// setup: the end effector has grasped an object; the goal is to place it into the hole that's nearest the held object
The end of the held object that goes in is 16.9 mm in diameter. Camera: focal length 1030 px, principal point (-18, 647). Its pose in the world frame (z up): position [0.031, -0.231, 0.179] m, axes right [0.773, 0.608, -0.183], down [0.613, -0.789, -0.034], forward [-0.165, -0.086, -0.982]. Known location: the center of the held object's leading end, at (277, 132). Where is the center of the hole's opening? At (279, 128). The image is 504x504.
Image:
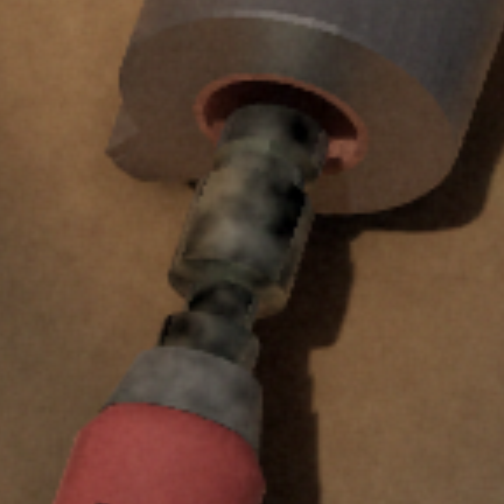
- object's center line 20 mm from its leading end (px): (234, 263)
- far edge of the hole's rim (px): (266, 165)
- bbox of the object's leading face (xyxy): [225, 97, 330, 164]
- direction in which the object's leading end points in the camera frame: [0.32, -0.95, 0.05]
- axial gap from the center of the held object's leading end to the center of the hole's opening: 1.8 mm
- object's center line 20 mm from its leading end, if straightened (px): (229, 267)
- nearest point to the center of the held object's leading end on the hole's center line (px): (274, 140)

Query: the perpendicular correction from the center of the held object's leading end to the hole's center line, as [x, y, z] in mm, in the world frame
[-0.1, 0.0, -2.4]

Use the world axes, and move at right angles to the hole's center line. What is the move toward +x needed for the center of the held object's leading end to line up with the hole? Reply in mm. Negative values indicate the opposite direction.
-0.1

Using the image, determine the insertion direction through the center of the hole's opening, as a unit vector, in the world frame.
[-0.32, 0.95, 0.00]

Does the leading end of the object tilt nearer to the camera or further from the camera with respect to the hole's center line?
further

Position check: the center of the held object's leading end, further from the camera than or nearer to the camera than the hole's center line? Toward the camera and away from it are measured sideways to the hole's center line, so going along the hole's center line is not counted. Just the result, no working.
nearer
